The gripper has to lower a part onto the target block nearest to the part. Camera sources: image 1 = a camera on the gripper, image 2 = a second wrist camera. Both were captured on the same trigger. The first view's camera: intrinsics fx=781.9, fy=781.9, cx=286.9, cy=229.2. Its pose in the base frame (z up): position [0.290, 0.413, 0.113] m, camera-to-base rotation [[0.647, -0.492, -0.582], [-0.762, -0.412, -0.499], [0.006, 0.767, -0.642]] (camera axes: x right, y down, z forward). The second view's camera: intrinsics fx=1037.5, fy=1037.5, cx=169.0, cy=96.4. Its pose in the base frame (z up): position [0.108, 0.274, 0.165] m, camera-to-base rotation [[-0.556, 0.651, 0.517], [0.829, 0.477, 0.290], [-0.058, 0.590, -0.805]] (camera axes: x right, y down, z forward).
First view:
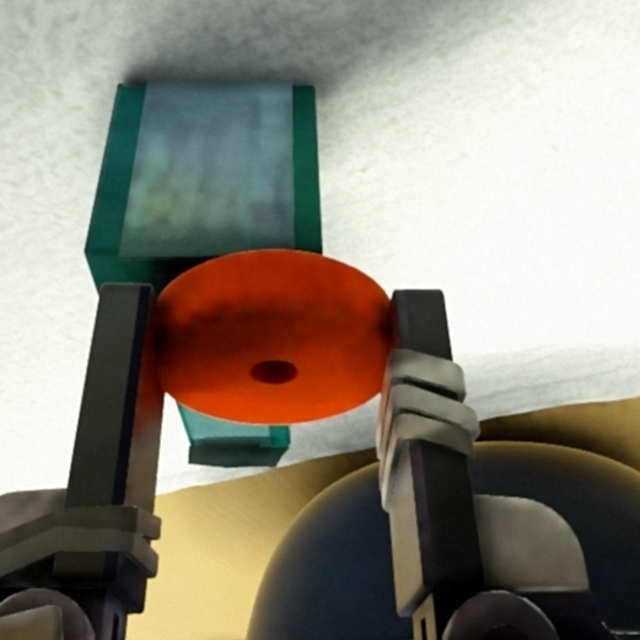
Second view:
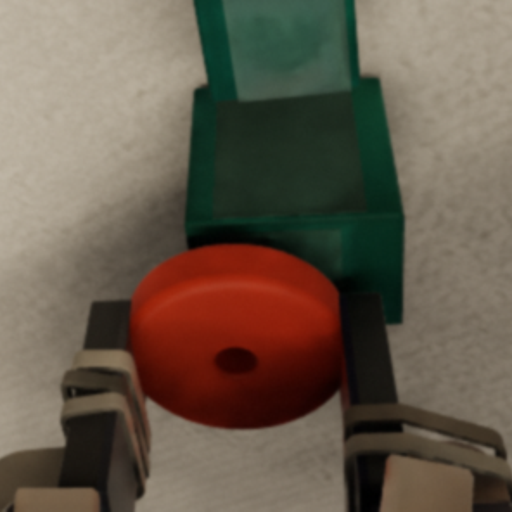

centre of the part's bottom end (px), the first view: (273, 318)
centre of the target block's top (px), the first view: (210, 306)
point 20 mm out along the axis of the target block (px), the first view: (201, 424)
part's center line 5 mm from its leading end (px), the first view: (274, 347)
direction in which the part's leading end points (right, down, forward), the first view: [-0.02, -0.77, 0.64]
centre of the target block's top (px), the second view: (296, 281)
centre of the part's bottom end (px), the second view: (237, 318)
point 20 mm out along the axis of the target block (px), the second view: (302, 379)
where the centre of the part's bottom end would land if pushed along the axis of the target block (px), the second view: (237, 298)
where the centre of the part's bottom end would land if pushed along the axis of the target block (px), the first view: (274, 293)

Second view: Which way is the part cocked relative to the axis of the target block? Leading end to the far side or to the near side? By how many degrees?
0 degrees

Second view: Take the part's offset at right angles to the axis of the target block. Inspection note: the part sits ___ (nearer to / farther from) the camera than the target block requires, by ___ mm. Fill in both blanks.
Farther from, 4 mm

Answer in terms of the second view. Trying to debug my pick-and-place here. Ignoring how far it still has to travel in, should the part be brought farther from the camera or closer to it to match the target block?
Closer

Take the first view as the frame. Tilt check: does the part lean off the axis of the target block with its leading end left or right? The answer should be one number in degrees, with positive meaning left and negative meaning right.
+1
